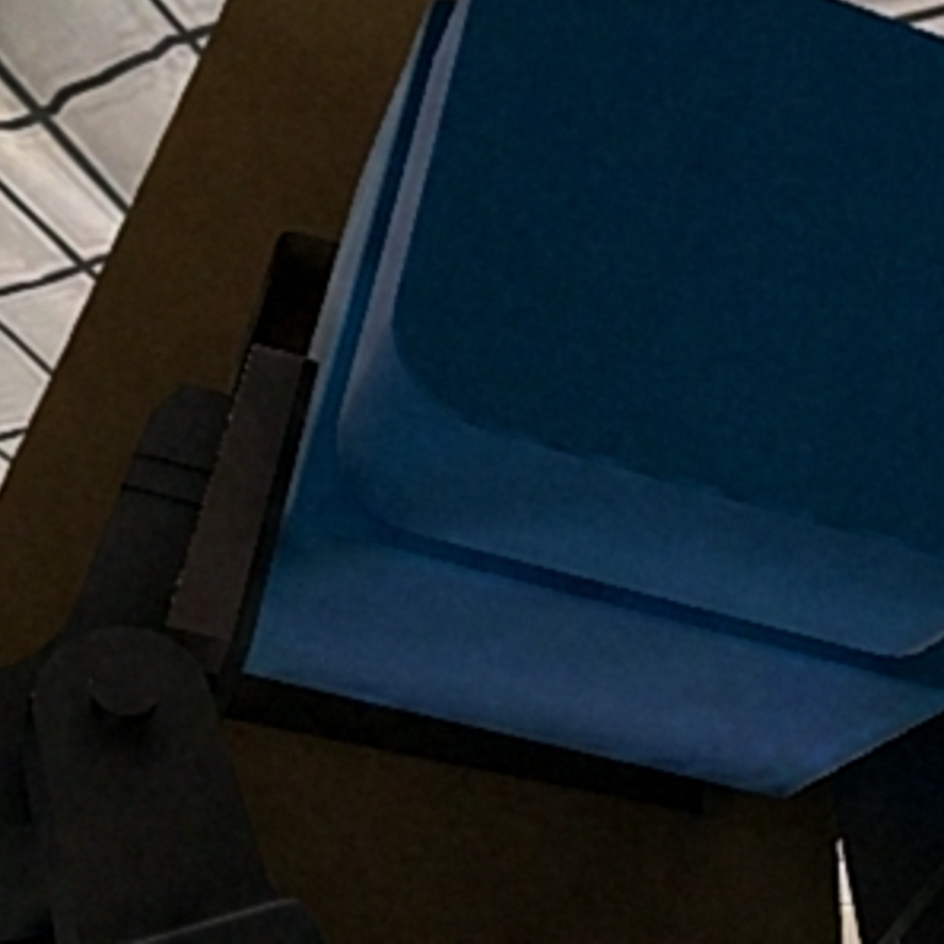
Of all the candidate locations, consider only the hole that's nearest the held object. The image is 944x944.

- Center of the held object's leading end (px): [557, 462]
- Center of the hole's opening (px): [481, 489]
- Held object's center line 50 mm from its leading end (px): [732, 237]
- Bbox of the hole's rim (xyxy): [119, 227, 737, 821]
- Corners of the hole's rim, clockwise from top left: [281, 227], [737, 343], [734, 821], [119, 697]
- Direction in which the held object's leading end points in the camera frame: [-0.35, 0.59, 0.72]
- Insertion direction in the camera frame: [-0.29, 0.70, 0.66]
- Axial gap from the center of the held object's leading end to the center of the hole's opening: 13.0 mm
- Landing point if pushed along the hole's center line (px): [529, 518]
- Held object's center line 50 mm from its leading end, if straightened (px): [694, 178]
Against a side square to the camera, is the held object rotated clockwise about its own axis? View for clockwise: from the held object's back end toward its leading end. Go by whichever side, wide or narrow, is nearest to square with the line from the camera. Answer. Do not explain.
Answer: No
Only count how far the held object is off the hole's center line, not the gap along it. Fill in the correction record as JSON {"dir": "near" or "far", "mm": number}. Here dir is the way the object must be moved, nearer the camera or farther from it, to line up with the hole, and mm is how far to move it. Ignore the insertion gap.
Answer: {"dir": "far", "mm": 0.8}
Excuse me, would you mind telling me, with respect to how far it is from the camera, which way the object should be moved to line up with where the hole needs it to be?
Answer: Farther from the camera
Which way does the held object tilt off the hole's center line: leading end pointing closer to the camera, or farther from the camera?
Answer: Farther
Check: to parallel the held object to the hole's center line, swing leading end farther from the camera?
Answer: No
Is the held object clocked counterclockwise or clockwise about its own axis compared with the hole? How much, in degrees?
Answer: 0 deg
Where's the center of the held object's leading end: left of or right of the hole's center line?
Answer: Right
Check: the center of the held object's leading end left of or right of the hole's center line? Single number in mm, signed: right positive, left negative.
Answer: 7.0
